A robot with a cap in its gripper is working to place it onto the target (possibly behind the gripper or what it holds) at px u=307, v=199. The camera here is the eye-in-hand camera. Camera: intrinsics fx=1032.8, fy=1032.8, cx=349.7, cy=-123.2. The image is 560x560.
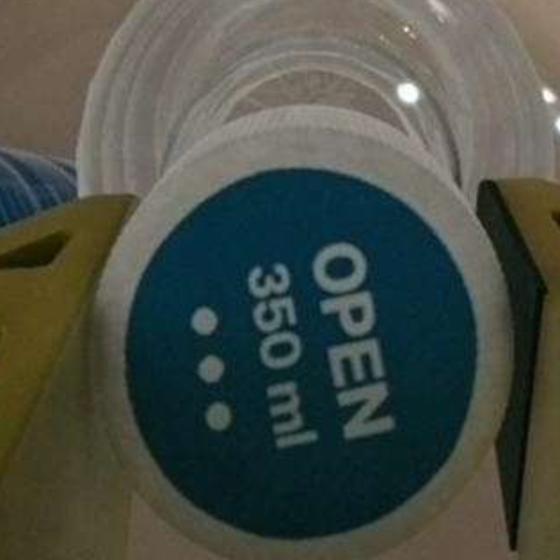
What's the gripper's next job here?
Swing the cap's back end 3° up in the image, pivoting on its leading end. Shift the cap 7.0 mm up in the image. Then slide it straight on.
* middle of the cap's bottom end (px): (306, 291)
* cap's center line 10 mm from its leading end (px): (303, 328)
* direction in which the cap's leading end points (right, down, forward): [-0.03, 0.13, 0.99]
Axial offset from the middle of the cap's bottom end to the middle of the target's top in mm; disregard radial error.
Unclear from nearly end-on: roughly 2 to 13 mm. A side view would help.
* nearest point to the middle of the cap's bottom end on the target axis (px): (306, 203)
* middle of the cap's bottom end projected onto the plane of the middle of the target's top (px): (307, 284)
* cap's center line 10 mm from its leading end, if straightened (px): (302, 320)
